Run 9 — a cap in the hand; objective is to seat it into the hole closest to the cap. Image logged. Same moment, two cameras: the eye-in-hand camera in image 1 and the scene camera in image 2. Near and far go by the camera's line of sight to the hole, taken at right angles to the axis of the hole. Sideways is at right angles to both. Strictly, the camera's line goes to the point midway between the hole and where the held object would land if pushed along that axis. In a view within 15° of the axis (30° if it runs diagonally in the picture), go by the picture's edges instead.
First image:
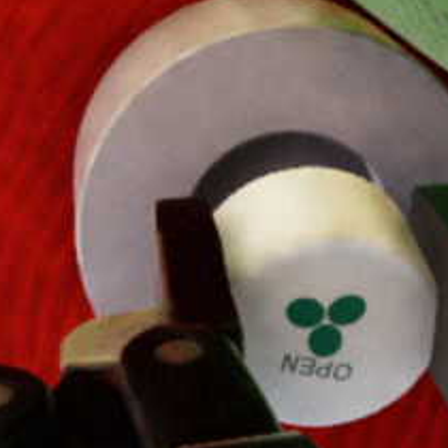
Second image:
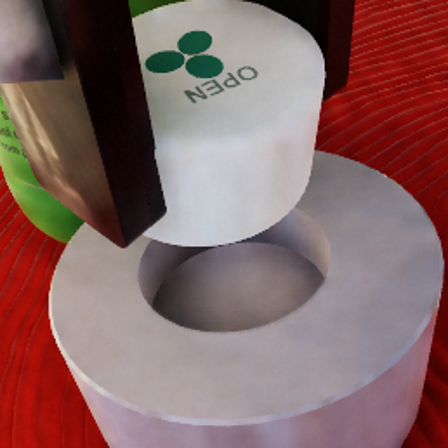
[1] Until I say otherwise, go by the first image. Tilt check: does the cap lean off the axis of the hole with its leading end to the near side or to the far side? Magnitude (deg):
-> 10° to the near side
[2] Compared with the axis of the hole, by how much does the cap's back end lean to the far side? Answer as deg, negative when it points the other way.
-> 10
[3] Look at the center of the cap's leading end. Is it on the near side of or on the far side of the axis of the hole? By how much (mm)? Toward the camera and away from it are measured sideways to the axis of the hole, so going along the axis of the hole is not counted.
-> 2 mm to the near side
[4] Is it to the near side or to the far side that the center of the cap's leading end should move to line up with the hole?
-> Far side
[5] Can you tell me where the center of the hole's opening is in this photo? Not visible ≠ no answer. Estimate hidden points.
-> [287, 231]
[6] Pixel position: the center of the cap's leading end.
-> [300, 261]
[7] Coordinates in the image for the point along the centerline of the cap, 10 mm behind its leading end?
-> [314, 302]
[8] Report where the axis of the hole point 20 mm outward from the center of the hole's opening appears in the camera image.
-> [311, 281]
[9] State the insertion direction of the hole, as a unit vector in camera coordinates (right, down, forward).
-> [-0.02, -0.26, 0.97]
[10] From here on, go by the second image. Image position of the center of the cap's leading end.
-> [202, 171]
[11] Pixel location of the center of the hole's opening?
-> [230, 259]
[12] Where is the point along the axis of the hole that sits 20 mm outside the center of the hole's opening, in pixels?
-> [214, 155]
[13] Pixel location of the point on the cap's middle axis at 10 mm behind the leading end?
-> [201, 113]
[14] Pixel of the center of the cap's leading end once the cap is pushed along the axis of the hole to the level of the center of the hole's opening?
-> [218, 257]
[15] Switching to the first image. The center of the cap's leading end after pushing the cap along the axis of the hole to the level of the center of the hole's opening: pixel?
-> [280, 219]
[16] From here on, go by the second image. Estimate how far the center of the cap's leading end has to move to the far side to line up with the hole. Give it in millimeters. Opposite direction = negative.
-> -1
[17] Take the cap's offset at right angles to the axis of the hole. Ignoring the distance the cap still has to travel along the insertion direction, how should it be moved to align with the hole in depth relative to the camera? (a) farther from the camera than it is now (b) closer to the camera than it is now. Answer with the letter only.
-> b
